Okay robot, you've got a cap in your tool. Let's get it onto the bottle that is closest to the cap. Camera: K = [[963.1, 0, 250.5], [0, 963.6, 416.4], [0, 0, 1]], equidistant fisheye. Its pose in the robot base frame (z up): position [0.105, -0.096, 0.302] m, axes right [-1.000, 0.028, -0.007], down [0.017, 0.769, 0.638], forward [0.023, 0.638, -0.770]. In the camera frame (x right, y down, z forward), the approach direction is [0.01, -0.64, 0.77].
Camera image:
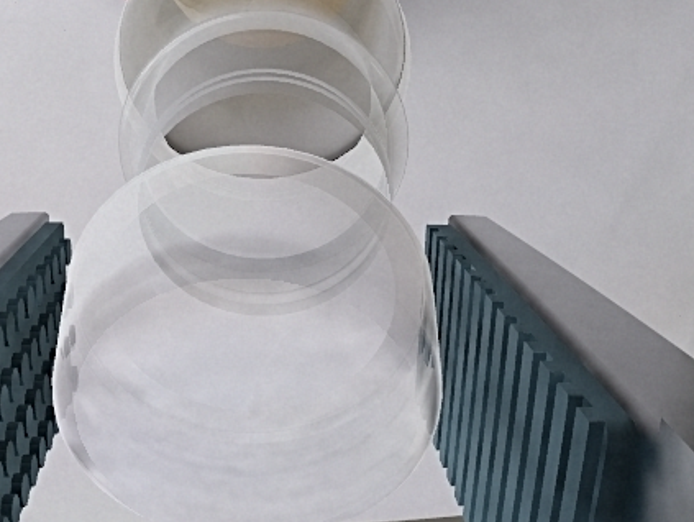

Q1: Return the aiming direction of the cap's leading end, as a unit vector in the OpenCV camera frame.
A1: [0.01, -0.68, 0.73]
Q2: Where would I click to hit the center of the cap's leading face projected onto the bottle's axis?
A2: (265, 269)
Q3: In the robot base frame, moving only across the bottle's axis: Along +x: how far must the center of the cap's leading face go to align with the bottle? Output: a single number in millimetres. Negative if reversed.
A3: -2
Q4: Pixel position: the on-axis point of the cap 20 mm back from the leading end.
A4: (246, 420)
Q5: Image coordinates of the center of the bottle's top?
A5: (264, 200)
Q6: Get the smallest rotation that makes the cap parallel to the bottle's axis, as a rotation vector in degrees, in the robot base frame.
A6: [3, -1, 0]
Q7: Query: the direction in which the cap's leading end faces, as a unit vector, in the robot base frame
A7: [-0.01, -0.06, -1.00]
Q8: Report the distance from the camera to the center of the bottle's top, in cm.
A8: 12.5 cm
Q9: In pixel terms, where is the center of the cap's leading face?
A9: (249, 302)
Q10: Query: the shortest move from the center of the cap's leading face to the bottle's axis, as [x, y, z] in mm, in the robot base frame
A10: [-1.9, -4.4, 0.0]
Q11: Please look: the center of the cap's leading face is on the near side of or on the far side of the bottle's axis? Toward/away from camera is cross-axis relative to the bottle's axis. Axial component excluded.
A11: Far side
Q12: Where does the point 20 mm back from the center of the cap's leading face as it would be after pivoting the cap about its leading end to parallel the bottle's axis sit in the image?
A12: (247, 411)
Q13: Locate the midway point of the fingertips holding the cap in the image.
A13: (247, 311)
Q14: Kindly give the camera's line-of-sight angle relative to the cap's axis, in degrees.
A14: 36°
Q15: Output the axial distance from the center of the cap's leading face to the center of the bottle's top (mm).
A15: 17 mm
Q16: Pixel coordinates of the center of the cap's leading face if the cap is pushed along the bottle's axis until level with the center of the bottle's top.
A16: (250, 230)
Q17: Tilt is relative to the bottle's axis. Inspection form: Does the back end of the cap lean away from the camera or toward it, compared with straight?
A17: The back end leans 3° away from the camera.
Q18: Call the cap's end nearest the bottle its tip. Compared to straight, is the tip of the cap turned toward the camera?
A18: Yes
